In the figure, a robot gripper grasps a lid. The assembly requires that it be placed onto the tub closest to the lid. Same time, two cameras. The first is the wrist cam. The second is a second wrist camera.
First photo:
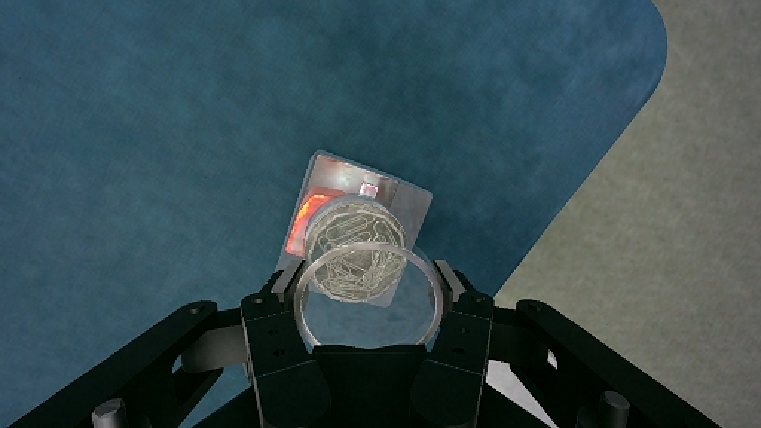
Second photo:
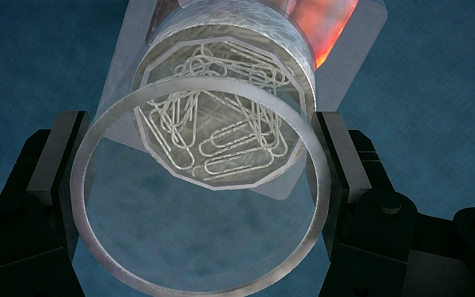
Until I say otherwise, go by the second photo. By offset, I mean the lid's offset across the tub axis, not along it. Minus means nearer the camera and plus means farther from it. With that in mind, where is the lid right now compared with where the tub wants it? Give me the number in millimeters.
-3 mm
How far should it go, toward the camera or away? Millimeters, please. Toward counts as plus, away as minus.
-3 mm
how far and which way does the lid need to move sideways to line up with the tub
1 mm right
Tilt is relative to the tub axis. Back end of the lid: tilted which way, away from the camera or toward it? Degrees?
Toward the camera, 8°
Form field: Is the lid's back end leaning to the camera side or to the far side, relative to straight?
The back end leans 8° to the camera side.
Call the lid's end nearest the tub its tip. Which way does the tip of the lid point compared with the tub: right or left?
Left
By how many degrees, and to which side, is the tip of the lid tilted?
7° to the left
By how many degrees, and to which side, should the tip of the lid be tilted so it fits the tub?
7° to the right
